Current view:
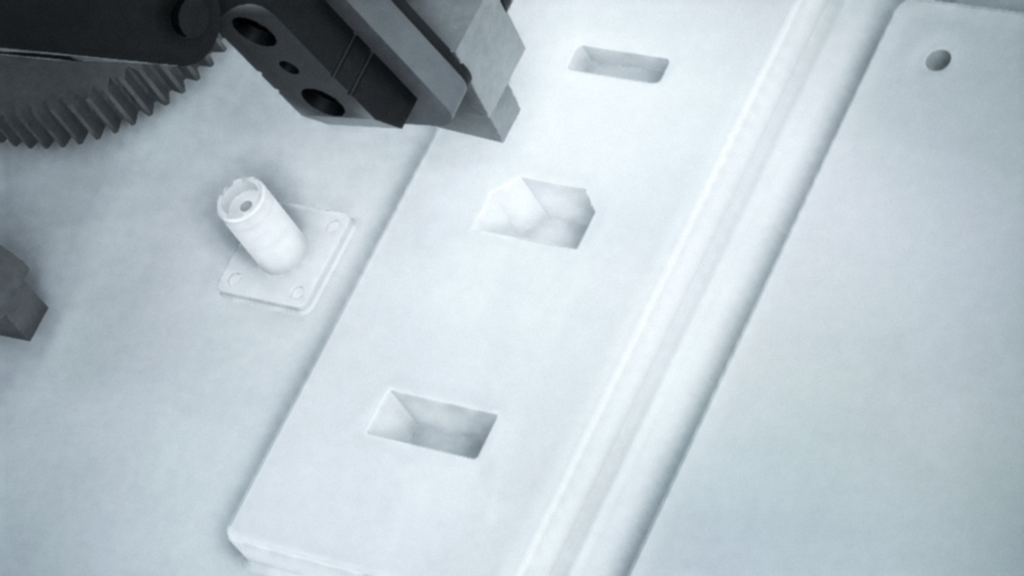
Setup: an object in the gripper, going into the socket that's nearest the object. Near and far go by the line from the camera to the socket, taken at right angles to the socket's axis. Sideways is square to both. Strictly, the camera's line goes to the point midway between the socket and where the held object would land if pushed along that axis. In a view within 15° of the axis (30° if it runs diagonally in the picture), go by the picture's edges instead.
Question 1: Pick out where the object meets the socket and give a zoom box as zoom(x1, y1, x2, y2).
zoom(240, 0, 630, 390)
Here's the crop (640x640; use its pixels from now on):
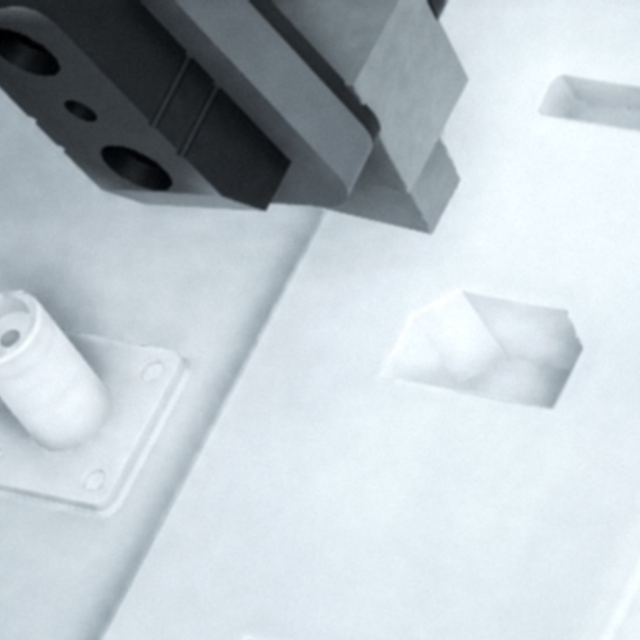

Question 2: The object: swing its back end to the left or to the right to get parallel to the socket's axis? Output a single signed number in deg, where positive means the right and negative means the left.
-4

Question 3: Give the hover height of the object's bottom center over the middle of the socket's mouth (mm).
24.7 mm

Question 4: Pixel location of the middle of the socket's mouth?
(488, 345)

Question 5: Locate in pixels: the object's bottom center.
(369, 177)

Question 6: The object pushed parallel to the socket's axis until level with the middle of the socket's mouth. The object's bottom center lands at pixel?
(478, 335)

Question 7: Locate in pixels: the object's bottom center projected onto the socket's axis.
(379, 187)

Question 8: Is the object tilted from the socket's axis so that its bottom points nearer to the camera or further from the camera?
Further

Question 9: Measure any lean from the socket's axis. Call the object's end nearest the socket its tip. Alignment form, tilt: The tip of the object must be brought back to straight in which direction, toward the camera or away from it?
The tip must be brought back 5° toward the camera.

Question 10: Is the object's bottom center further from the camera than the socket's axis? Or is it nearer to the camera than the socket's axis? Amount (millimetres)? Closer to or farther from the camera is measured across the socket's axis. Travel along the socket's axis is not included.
Further, 1.7 mm

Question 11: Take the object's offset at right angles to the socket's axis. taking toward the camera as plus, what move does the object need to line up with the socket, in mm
+1.7 mm

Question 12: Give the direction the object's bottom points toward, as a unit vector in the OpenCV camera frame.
[0.29, 0.52, 0.80]
